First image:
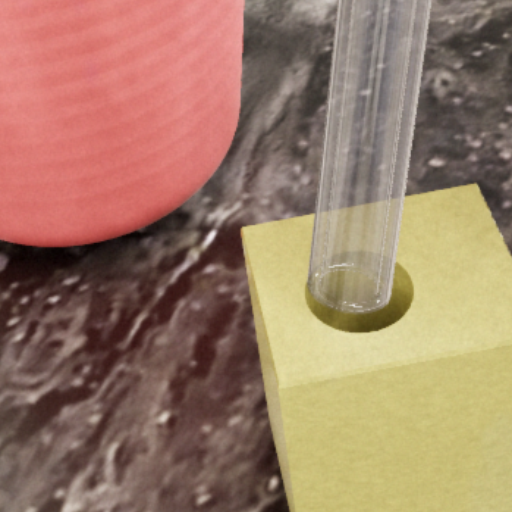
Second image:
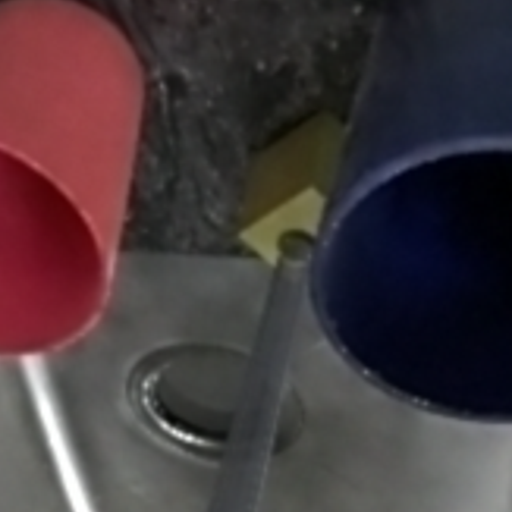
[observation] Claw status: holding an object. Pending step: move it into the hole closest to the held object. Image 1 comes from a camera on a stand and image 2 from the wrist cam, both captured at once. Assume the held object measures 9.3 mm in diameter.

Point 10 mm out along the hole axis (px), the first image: (353, 226)
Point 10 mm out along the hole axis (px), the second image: (292, 269)
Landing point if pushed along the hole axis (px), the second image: (296, 249)
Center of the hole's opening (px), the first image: (358, 290)
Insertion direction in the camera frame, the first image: [0.15, 0.82, 0.55]
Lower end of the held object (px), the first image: (348, 288)
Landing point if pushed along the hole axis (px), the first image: (349, 298)

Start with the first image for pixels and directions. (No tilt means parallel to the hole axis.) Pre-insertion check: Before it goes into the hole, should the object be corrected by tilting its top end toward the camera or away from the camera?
Its top end should be tilted 13° toward the camera.

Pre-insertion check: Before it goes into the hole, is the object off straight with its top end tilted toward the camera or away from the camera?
Its top end is tilted 13° away from the camera.

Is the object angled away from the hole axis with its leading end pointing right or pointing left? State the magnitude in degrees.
10° left

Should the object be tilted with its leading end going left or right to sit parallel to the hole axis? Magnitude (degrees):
10° right
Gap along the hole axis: 1 mm
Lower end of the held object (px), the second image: (295, 253)
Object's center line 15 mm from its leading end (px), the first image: (363, 170)
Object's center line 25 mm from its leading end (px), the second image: (286, 293)

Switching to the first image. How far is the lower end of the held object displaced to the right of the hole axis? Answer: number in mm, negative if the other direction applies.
-1

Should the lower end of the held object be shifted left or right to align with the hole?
Right

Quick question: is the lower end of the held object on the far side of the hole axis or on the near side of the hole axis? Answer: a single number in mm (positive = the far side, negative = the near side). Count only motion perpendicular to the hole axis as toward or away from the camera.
-1

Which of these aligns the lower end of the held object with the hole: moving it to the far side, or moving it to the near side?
Far side
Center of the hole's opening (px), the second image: (297, 245)
